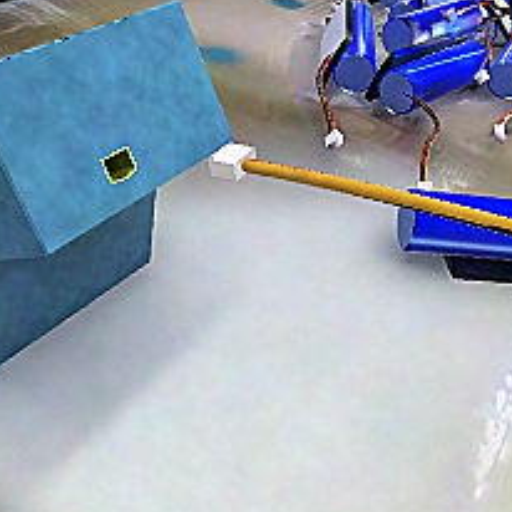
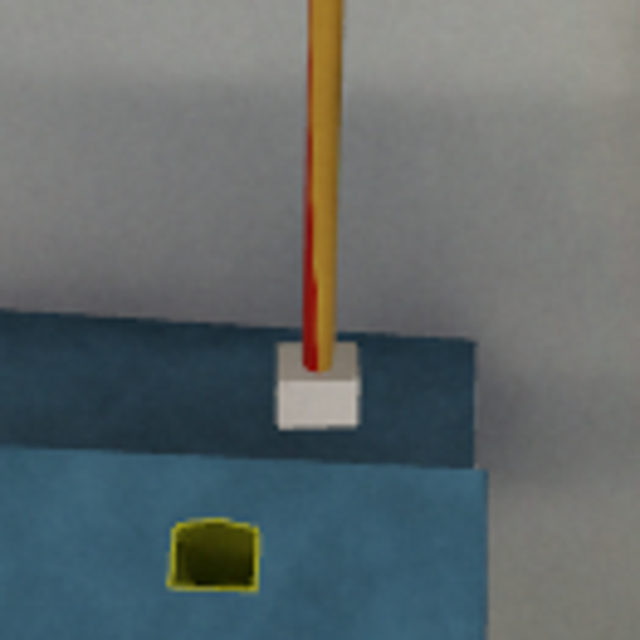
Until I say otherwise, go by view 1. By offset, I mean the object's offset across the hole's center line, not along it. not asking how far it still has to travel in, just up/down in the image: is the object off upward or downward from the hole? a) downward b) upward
a

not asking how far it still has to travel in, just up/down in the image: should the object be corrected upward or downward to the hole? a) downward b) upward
b

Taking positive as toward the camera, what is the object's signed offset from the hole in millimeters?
+7.9 mm

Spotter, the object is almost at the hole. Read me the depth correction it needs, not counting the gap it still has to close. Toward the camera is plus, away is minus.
-7.9 mm

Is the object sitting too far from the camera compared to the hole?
No

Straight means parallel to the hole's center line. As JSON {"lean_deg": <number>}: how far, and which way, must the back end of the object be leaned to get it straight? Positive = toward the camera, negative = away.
{"lean_deg": 3}

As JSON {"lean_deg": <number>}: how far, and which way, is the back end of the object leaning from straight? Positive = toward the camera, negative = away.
{"lean_deg": -3}

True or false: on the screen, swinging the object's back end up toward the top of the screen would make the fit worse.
False

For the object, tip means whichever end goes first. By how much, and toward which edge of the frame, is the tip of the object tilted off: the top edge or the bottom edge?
12° toward the top edge
